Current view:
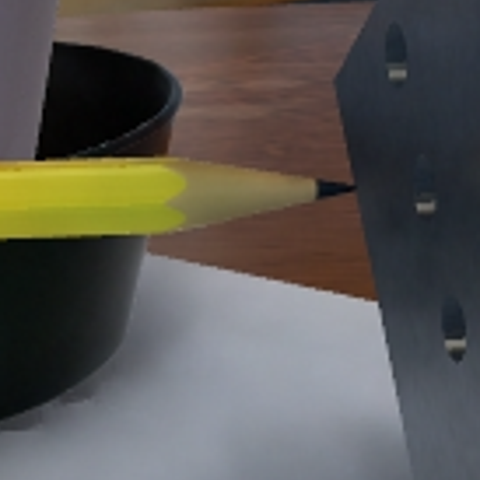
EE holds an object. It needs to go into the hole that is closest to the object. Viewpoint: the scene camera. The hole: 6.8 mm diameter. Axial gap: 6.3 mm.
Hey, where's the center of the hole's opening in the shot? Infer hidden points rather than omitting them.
x=424, y=188
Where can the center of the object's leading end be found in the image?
x=357, y=188
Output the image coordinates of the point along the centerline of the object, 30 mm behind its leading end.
x=58, y=198
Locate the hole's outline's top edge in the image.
x=421, y=154
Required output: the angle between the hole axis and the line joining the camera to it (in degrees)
72 degrees
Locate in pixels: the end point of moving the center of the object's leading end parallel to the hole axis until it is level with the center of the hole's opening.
x=418, y=181
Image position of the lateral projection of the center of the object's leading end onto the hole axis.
x=362, y=195
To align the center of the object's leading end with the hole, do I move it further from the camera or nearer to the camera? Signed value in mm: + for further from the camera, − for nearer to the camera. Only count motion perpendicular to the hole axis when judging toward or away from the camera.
-1.6
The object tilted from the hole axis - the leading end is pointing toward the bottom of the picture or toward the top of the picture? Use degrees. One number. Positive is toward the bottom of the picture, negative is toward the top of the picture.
+4
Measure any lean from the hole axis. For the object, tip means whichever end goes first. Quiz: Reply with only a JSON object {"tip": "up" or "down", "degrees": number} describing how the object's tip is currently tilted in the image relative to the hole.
{"tip": "down", "degrees": 4}
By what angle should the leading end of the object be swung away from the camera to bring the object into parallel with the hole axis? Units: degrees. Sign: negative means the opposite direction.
0
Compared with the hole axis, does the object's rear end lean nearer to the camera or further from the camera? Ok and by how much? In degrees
0 degrees
